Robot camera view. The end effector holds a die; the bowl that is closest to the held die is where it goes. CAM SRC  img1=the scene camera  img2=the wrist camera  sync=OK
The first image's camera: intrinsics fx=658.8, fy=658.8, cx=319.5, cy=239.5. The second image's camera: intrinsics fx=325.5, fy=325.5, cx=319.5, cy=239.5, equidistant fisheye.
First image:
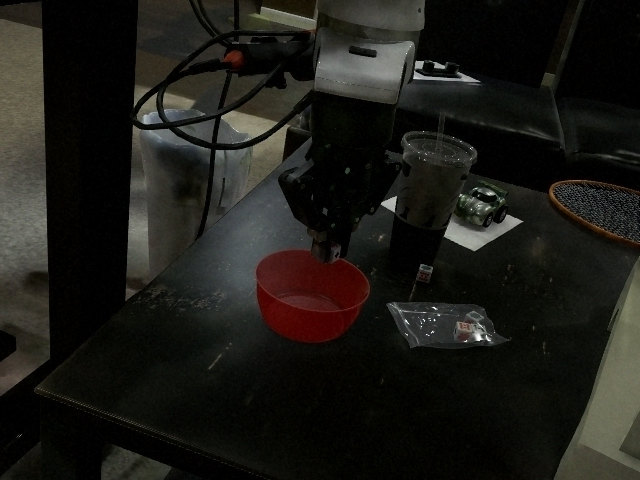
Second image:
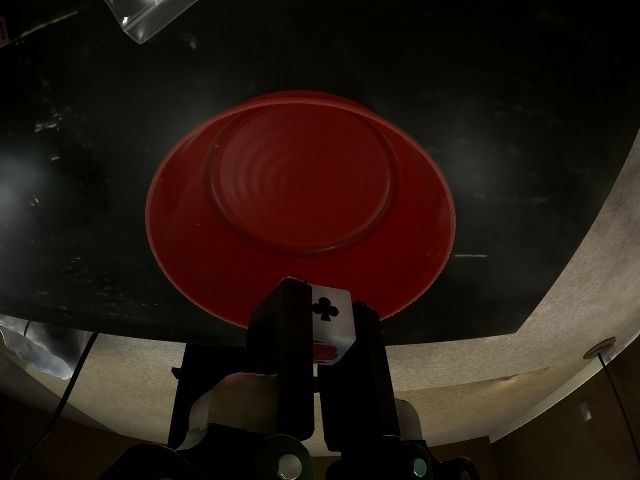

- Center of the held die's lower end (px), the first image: (328,258)
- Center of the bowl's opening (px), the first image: (312,278)
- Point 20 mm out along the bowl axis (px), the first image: (316,261)
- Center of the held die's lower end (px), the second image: (314,301)
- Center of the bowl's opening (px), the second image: (298,256)
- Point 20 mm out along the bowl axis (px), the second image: (297,299)
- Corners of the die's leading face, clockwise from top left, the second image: (294,279), (351,288), (332,320), (281,312)
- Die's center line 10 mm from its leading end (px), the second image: (315,332)
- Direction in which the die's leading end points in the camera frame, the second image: [-0.03, -0.68, 0.73]
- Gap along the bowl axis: 30.3 mm
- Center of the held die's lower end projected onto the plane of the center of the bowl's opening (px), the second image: (314,230)
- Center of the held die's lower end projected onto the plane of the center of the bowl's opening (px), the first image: (323,284)

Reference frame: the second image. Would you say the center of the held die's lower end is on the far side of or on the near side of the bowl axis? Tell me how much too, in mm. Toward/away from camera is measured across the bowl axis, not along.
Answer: 13.1 mm to the near side

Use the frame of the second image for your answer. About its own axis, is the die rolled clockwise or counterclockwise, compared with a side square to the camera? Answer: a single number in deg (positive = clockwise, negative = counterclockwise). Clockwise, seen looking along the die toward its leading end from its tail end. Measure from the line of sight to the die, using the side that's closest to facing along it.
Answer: 17

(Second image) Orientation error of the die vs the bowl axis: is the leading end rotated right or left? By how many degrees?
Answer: 1° left

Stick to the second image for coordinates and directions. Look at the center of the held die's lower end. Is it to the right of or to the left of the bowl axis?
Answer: Right

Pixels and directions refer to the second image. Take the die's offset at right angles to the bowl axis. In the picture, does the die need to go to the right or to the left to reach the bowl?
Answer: It needs to go to the left.
